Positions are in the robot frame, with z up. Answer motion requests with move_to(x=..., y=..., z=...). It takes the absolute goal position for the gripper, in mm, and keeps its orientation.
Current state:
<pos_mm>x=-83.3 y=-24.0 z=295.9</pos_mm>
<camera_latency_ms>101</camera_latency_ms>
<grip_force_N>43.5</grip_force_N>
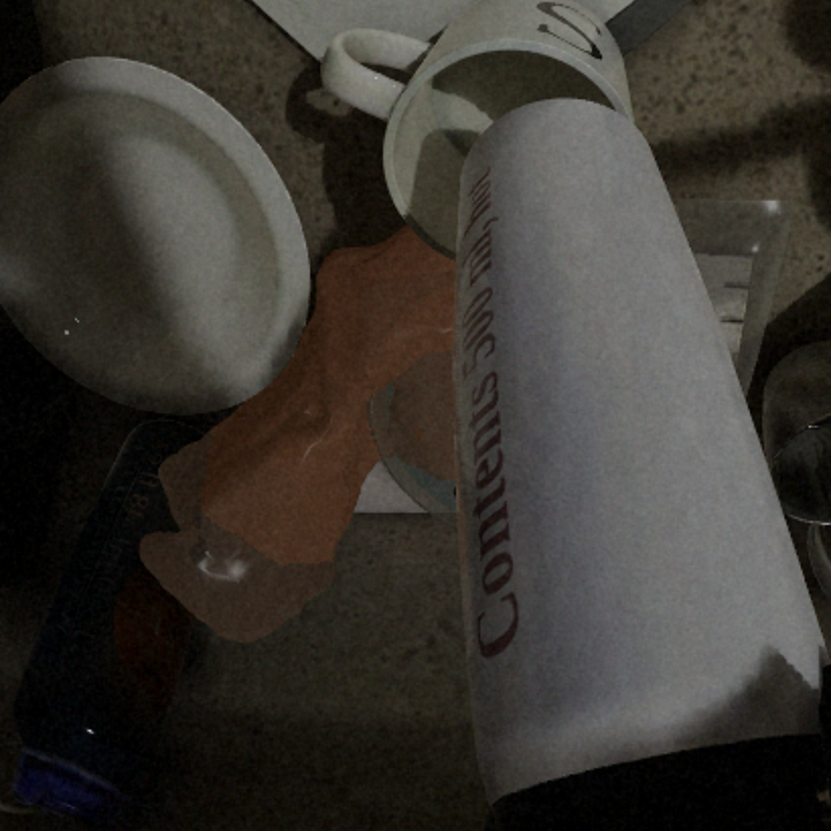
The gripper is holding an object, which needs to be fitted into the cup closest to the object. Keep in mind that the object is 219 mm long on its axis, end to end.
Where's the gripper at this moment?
x=-83.3 y=-24.0 z=295.9
